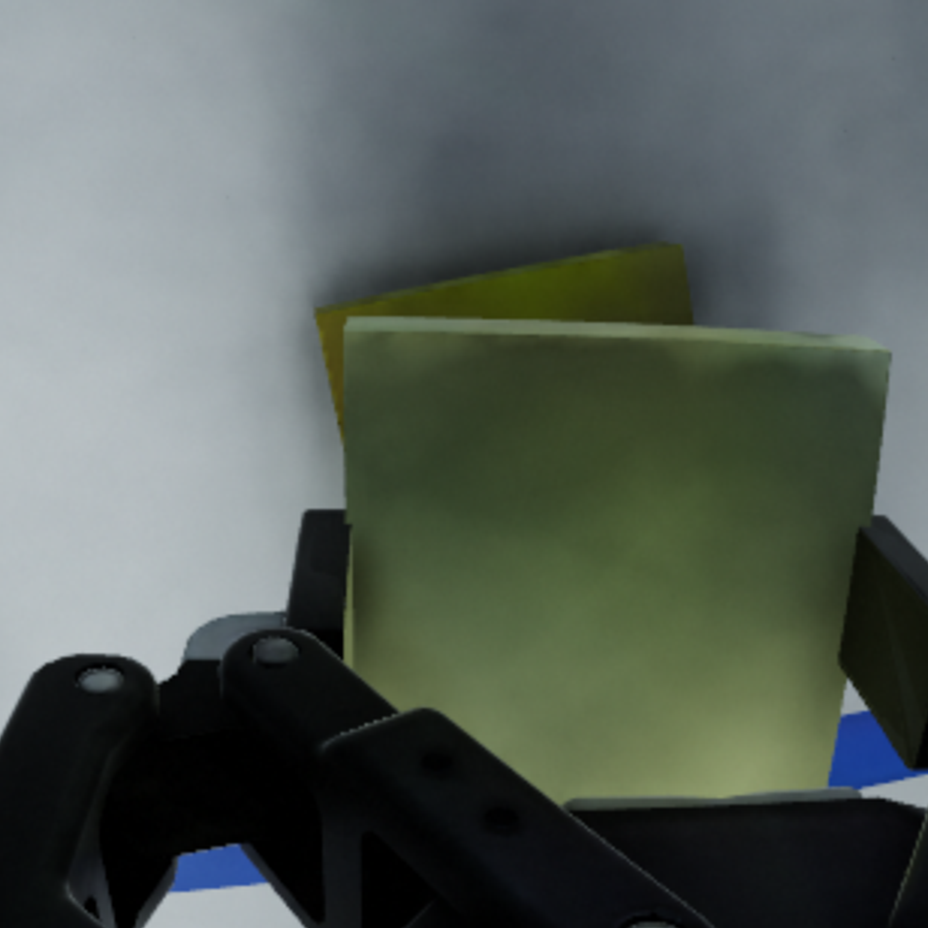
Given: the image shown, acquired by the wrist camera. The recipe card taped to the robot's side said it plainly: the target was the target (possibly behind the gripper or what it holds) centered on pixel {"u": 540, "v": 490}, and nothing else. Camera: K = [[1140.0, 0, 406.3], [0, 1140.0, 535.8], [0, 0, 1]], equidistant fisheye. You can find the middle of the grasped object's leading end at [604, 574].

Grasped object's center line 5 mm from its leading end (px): [610, 586]
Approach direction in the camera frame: [-0.10, -0.29, 0.95]
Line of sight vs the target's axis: 19.0°
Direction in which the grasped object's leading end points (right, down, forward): [-0.01, -0.34, 0.94]
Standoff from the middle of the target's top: 67 mm
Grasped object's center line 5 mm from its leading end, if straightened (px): [613, 584]
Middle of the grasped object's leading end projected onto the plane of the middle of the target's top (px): [518, 471]
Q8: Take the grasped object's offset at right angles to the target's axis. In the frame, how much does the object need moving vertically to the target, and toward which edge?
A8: 4 mm, toward the bottom edge
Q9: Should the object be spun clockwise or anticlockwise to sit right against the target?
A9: anticlockwise
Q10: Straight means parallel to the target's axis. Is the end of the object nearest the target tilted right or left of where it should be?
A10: right
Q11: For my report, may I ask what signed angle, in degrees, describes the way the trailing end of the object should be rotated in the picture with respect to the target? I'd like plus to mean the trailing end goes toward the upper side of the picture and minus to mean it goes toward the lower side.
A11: +3.0°
